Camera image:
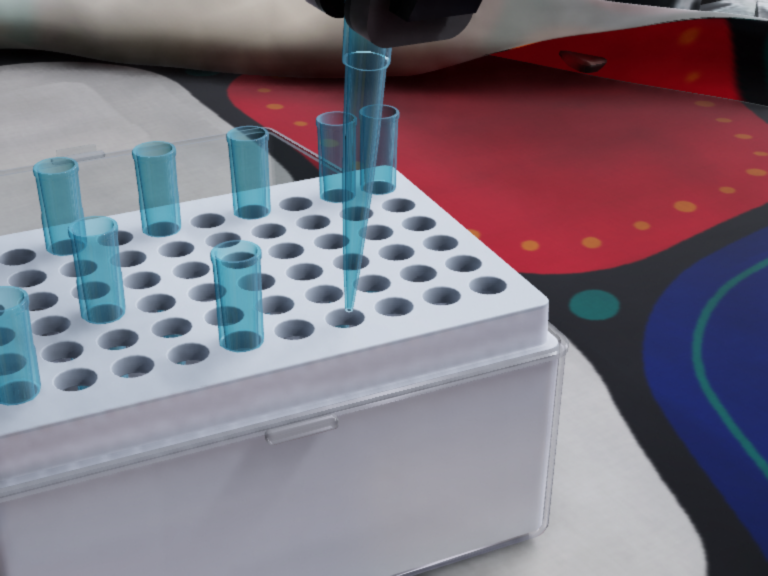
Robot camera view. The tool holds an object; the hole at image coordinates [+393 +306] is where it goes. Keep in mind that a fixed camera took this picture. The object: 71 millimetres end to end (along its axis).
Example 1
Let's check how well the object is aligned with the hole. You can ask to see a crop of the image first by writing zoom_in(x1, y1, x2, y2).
zoom_in(220, 160, 430, 370)
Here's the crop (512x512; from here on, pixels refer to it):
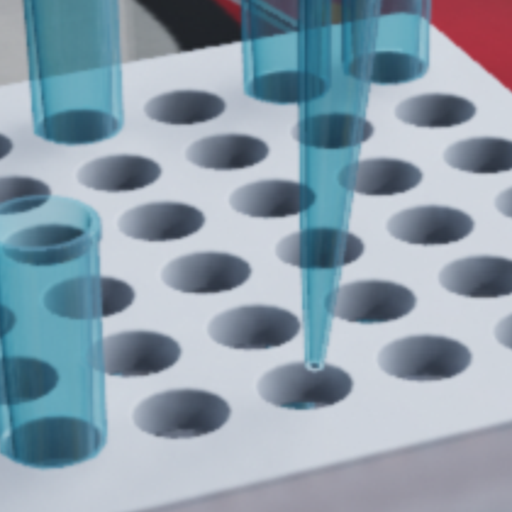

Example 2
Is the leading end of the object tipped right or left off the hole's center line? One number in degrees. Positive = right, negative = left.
-4

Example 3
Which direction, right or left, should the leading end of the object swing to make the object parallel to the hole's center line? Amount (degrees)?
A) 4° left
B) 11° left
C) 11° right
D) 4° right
D

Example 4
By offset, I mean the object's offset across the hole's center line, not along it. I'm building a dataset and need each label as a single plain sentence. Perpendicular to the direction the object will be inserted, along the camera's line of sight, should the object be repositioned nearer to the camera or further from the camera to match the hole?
It should be repositioned further from the camera.

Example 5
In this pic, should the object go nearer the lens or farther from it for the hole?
Farther

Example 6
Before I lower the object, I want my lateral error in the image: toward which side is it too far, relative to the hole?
The left.

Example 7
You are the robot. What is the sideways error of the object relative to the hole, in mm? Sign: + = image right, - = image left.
-8.7 mm

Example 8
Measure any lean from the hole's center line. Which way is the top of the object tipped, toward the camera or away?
toward

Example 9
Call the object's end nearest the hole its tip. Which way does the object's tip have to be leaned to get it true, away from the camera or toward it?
Toward
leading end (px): [314, 365]
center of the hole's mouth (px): [423, 357]
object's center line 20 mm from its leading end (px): [329, 149]
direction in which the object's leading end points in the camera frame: [-0.07, 0.83, 0.55]
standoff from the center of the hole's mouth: 1.6 mm
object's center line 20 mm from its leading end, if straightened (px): [311, 138]
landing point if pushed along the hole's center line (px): [314, 383]
